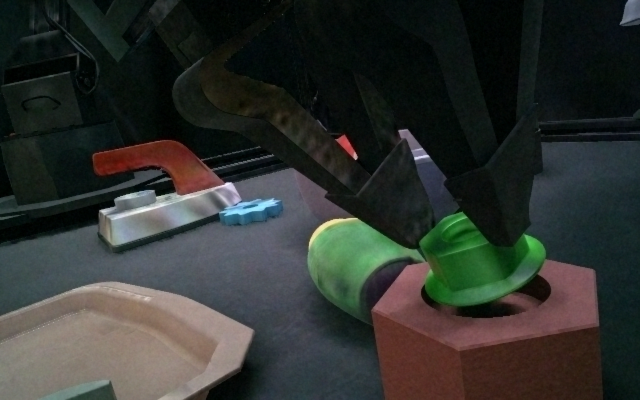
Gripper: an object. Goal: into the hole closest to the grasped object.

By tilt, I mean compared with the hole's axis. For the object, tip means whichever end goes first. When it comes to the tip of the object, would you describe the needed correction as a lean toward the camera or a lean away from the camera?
Toward
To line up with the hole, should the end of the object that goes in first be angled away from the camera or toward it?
toward
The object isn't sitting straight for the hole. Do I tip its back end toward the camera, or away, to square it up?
Away
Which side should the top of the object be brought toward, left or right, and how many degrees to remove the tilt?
Right, 15.6°
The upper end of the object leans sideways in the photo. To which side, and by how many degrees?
Left, 15.6°
